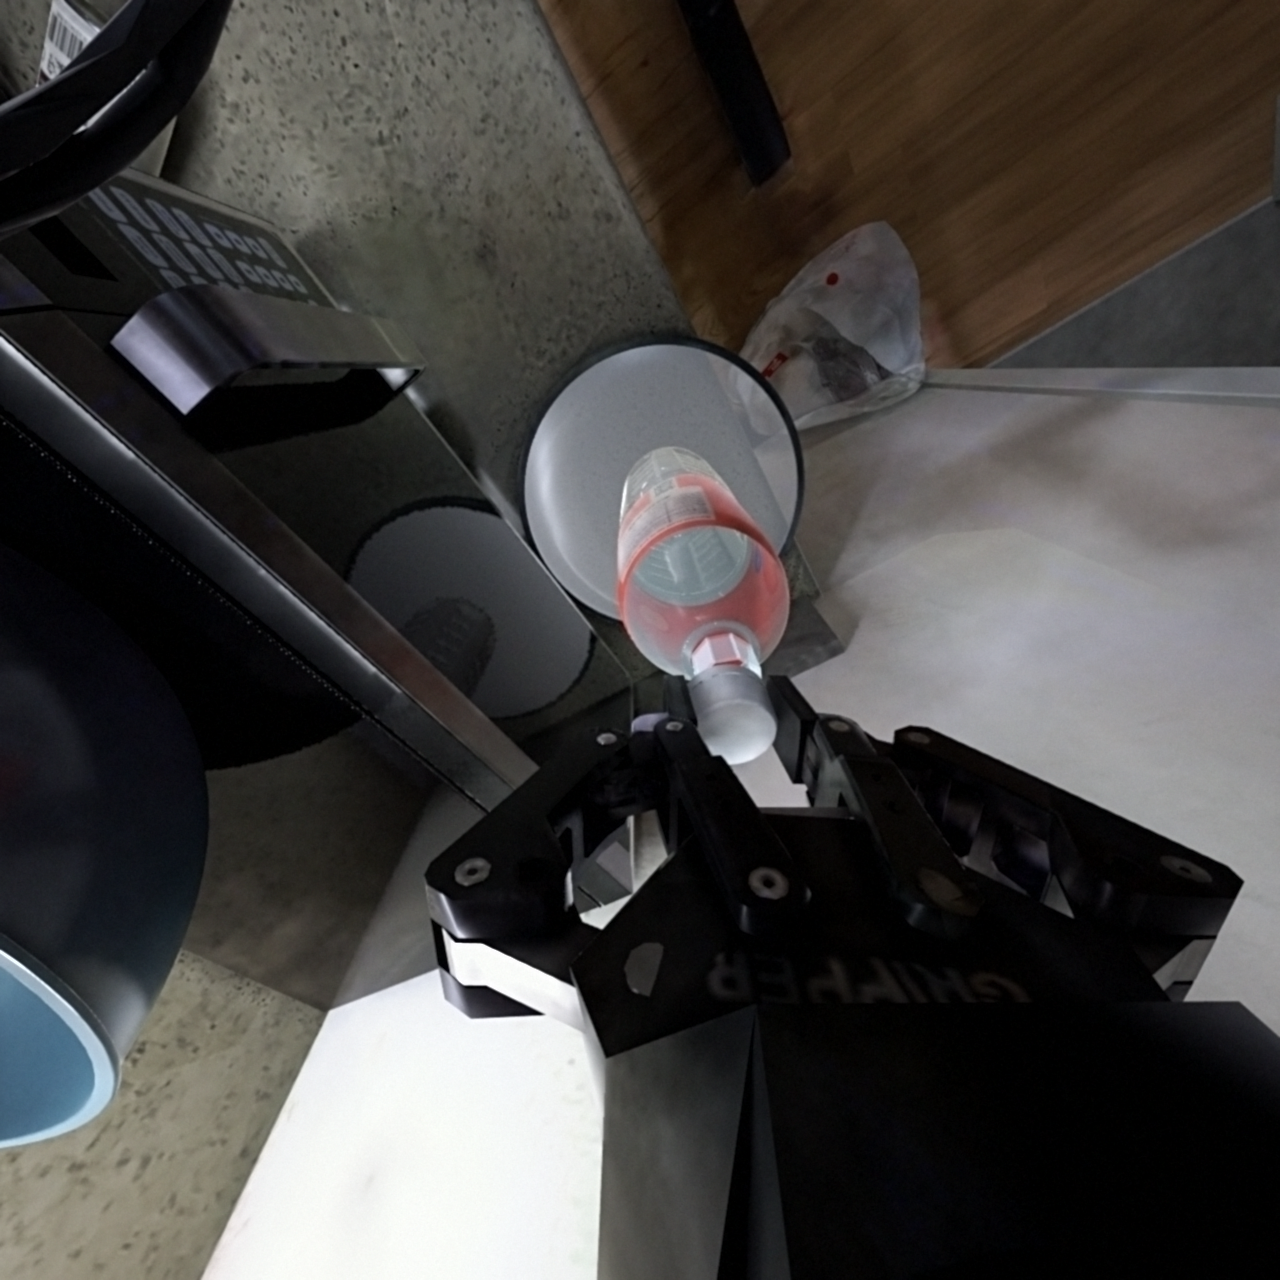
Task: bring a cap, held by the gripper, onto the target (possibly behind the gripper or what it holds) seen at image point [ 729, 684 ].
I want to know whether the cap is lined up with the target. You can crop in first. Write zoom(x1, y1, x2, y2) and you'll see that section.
zoom(620, 590, 780, 750)
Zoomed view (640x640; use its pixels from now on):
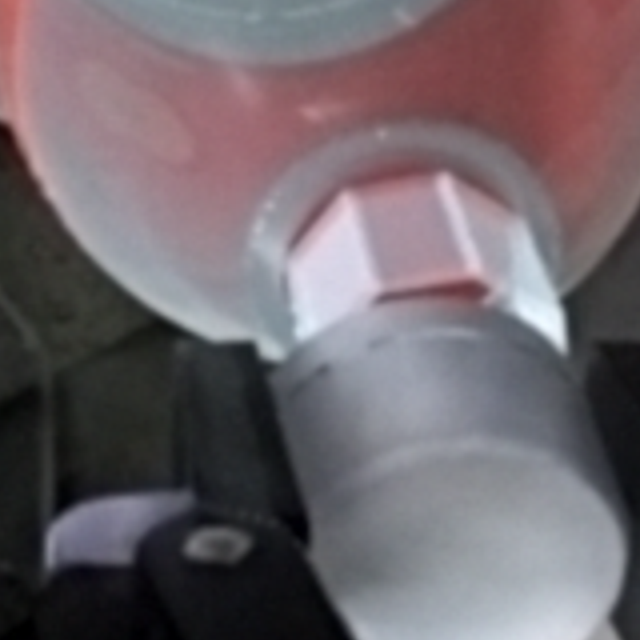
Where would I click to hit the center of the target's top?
(437, 379)
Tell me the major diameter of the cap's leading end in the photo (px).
337 px
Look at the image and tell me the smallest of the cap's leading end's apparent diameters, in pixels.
251 px
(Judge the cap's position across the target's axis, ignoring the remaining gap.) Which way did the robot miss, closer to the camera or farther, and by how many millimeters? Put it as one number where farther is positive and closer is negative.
+2.3 mm
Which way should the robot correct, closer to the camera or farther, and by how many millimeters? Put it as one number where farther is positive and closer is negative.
-2.3 mm
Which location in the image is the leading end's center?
(414, 428)
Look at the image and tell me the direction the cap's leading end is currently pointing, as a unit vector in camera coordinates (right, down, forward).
[-0.02, -0.54, 0.84]
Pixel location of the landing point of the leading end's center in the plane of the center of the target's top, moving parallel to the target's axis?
(408, 406)
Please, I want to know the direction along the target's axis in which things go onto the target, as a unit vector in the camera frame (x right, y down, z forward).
[-0.01, -0.51, 0.86]
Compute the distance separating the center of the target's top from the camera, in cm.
17.7 cm
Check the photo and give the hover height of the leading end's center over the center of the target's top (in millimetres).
3.5 mm
